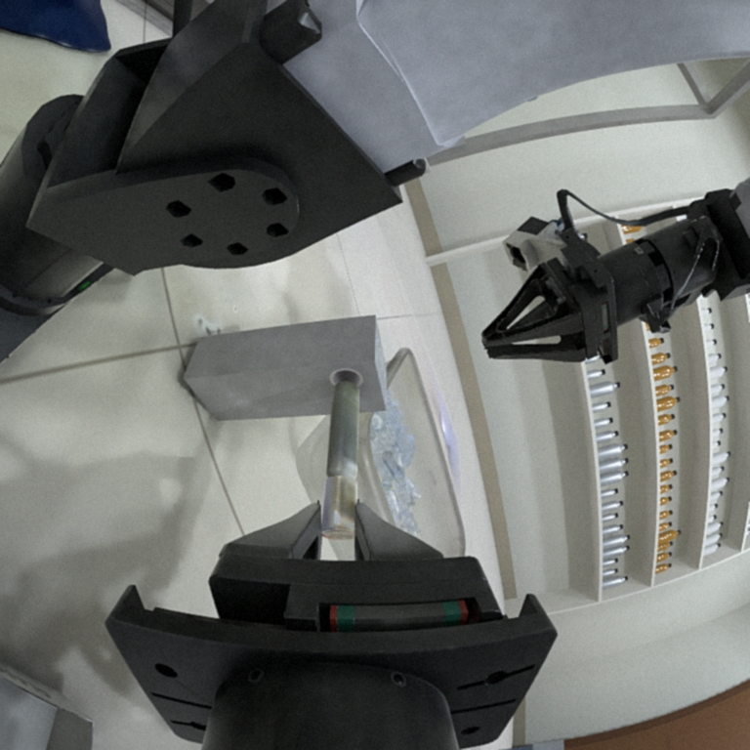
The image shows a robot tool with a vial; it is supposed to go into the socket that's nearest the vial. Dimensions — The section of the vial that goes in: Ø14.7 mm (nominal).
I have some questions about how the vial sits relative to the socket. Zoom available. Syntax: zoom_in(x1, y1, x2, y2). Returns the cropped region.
zoom_in(310, 350, 430, 470)
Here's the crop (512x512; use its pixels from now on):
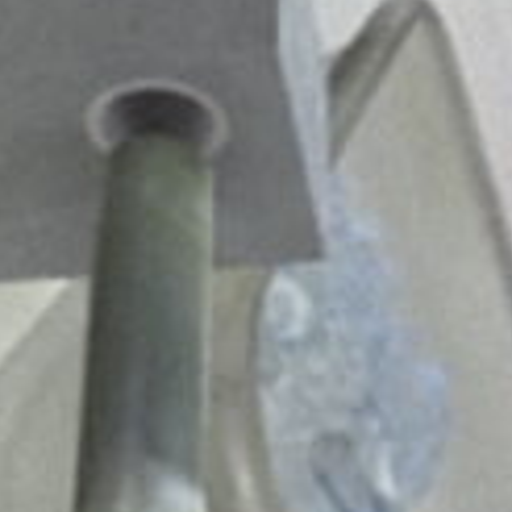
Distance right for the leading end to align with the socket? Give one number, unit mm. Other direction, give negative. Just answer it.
-0.3
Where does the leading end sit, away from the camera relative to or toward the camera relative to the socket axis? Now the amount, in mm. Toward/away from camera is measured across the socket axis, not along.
Away, 2.0 mm
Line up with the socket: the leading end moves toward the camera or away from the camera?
Toward
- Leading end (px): (156, 166)
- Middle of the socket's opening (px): (157, 126)
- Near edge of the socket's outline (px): (160, 88)
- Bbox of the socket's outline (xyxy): [98, 88, 216, 162]
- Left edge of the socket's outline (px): (97, 121)
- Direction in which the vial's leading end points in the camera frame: [0.00, -0.75, 0.66]
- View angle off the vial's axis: 51.2 deg
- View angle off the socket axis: 51.5 deg
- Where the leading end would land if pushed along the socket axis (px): (158, 136)
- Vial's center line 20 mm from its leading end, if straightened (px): (146, 297)
